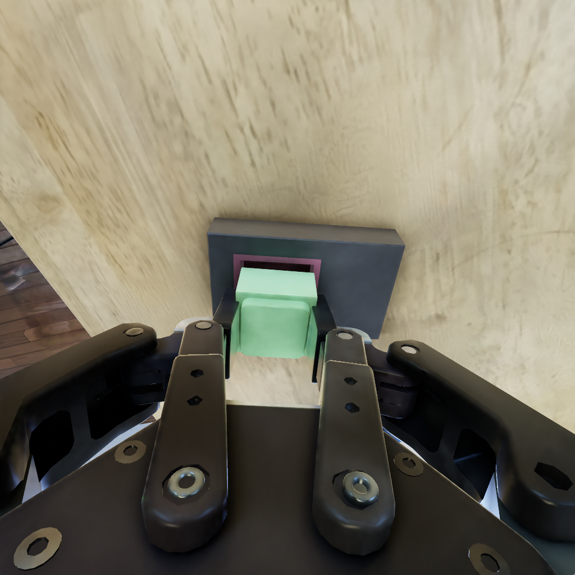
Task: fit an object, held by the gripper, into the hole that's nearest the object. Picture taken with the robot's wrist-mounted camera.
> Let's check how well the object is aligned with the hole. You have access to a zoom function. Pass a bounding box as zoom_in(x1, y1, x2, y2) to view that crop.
zoom_in(240, 230, 380, 370)
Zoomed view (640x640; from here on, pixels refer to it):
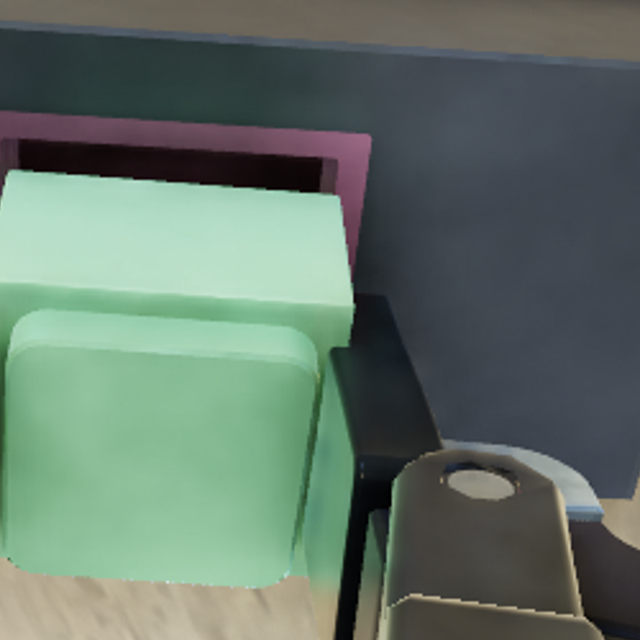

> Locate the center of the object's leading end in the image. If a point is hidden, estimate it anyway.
[163, 318]

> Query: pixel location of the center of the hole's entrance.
[162, 287]

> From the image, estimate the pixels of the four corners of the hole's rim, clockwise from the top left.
[0, 137], [339, 158], [306, 421], [4, 403]

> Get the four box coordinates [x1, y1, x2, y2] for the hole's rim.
[0, 137, 339, 421]

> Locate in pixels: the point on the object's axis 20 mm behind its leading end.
[156, 445]

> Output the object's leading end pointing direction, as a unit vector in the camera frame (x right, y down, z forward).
[0.00, -0.54, 0.84]

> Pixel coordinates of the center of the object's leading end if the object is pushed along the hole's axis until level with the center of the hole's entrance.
[164, 301]

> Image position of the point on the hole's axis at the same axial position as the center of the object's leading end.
[161, 304]

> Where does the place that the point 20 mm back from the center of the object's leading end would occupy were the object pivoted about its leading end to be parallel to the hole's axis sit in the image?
[154, 448]

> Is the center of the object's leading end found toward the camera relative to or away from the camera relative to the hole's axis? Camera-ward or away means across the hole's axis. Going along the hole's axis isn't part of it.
Away

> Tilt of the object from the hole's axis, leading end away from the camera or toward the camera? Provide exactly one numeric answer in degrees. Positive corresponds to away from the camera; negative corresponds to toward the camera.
0.9

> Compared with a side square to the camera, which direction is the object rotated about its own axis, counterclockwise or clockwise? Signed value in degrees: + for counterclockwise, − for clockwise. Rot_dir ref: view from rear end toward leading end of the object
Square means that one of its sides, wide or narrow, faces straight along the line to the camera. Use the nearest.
-1.5
